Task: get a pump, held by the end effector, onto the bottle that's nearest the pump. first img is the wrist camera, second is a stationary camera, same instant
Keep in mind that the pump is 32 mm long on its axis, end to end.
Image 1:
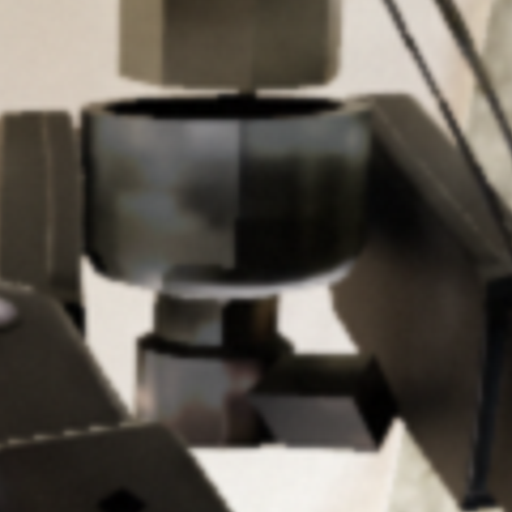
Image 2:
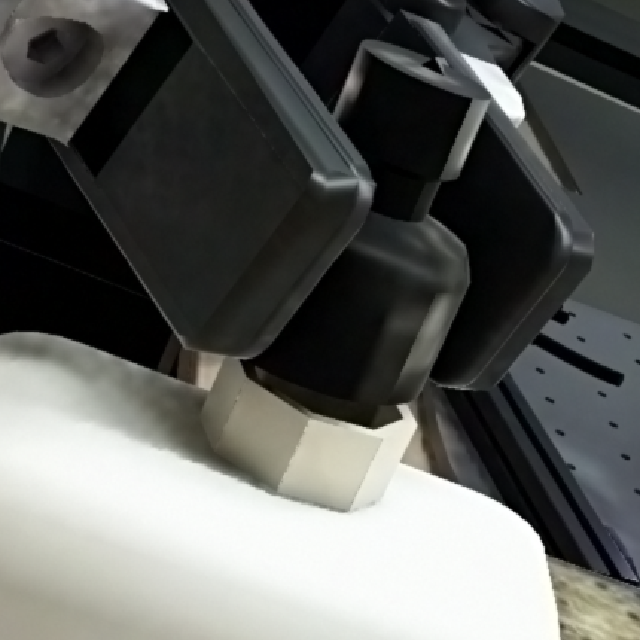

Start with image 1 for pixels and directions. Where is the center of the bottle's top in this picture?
[228, 76]
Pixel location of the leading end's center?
[223, 100]
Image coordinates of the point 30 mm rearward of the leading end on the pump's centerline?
[211, 425]
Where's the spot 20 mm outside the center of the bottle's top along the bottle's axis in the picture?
[220, 291]
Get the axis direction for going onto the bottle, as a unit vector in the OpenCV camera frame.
[0.00, -0.97, -0.23]
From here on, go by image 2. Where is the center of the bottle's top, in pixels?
[325, 383]
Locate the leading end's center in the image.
[310, 352]
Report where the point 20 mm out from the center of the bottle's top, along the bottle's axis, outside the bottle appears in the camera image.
[407, 204]
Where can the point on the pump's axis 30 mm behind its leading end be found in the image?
[427, 73]
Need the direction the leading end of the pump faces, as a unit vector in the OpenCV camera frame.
[-0.41, 0.85, 0.35]
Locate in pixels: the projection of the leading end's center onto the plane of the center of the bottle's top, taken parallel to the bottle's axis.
[303, 367]
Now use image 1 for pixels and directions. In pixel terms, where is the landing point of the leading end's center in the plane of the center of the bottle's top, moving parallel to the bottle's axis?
[223, 80]
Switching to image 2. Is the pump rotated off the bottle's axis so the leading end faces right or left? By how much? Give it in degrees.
right, 1 degree
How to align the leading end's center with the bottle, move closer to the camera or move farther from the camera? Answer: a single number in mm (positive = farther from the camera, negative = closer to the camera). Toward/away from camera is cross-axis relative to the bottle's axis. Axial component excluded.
-1
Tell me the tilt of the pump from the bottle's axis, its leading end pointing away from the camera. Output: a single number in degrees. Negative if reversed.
-1
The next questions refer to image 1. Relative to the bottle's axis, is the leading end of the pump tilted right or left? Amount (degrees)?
0 degrees
